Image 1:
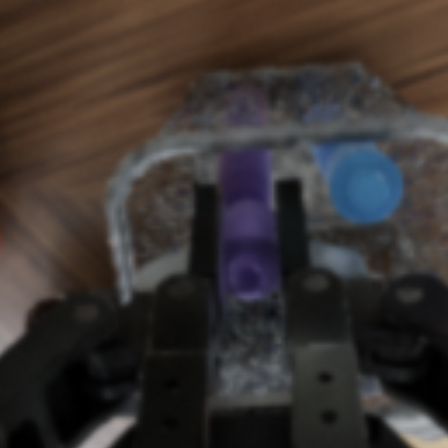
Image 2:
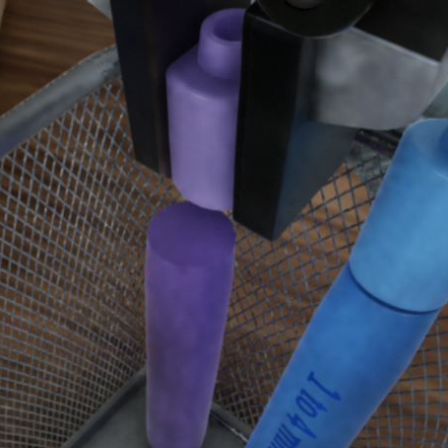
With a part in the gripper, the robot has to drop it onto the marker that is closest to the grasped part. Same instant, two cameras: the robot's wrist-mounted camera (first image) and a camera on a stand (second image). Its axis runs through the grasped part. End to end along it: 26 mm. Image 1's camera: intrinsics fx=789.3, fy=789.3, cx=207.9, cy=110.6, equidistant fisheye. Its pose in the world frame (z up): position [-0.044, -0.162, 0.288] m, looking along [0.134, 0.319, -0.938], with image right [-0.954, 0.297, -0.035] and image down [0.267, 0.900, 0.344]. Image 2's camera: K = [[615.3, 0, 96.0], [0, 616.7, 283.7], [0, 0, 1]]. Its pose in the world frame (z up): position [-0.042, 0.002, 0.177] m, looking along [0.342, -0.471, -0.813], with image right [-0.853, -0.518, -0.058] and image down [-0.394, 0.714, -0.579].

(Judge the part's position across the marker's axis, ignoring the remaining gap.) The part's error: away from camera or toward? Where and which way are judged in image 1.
Toward the camera.
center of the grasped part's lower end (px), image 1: (250, 225)
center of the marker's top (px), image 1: (242, 214)
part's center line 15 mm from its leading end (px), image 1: (249, 255)
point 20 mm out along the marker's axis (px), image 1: (242, 251)
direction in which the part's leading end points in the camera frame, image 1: [0.06, -0.36, 0.93]
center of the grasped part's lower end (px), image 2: (221, 176)
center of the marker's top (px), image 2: (191, 232)
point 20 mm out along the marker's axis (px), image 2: (200, 146)
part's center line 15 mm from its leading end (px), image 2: (229, 98)
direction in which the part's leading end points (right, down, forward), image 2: [0.08, 0.58, 0.81]
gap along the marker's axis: 12.7 mm
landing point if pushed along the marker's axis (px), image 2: (213, 228)
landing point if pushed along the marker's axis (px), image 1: (249, 203)
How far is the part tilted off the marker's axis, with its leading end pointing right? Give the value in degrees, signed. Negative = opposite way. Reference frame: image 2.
1
